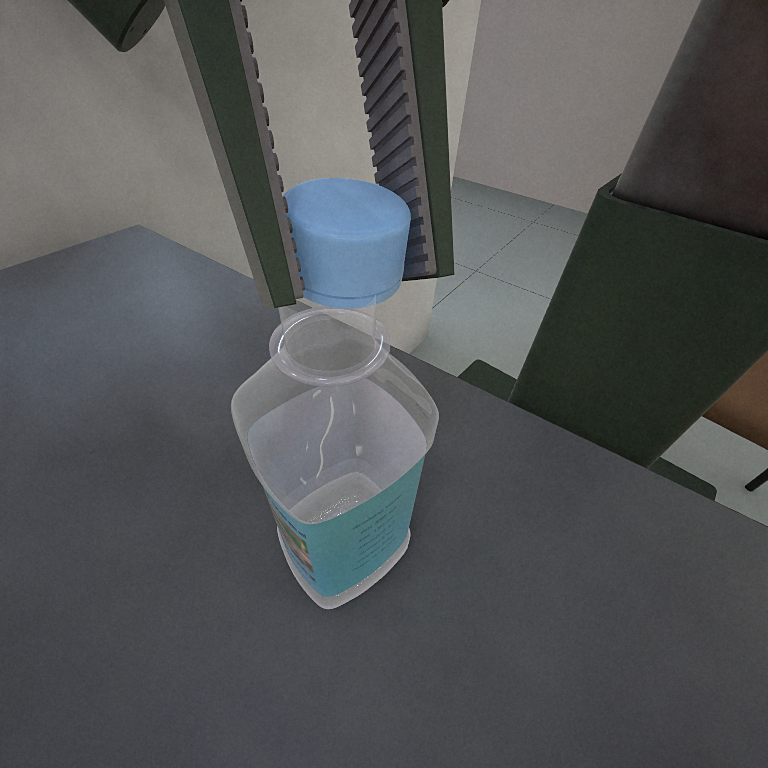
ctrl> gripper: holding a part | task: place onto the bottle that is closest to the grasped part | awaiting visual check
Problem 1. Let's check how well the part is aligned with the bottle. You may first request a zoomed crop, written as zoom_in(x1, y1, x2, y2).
zoom_in(190, 130, 480, 420)
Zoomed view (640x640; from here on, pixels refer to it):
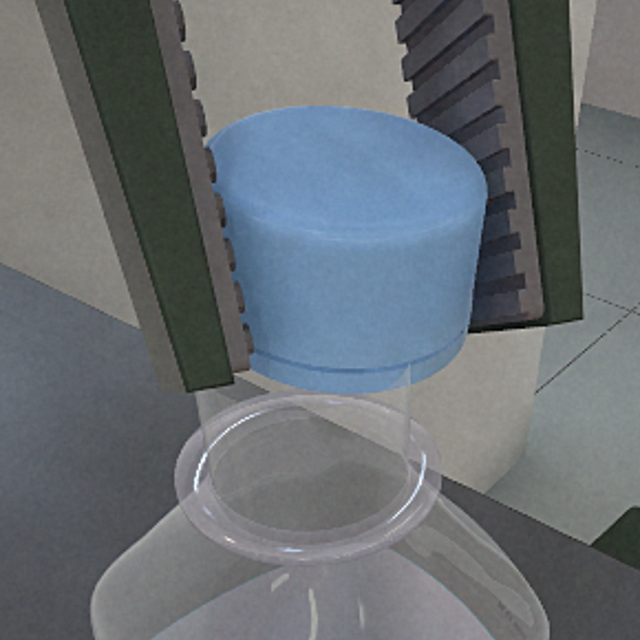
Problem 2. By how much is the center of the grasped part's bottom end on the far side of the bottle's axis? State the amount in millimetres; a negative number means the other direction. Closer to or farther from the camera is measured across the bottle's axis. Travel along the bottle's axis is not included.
10.2
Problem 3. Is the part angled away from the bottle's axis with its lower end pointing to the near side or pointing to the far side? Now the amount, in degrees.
3 degrees to the far side
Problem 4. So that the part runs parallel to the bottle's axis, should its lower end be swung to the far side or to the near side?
Near side
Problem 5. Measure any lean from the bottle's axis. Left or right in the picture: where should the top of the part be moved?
Left
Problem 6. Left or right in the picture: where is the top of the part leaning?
Right
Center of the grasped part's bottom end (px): (340, 315)
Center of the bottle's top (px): (310, 463)
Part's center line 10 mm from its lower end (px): (343, 239)
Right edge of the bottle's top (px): (442, 458)
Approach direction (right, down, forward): [-0.05, 0.69, 0.72]
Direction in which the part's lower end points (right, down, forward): [-0.11, 0.65, 0.75]
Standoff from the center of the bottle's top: 14.7 mm
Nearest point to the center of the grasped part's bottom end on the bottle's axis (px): (303, 362)
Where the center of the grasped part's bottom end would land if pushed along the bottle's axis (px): (343, 413)
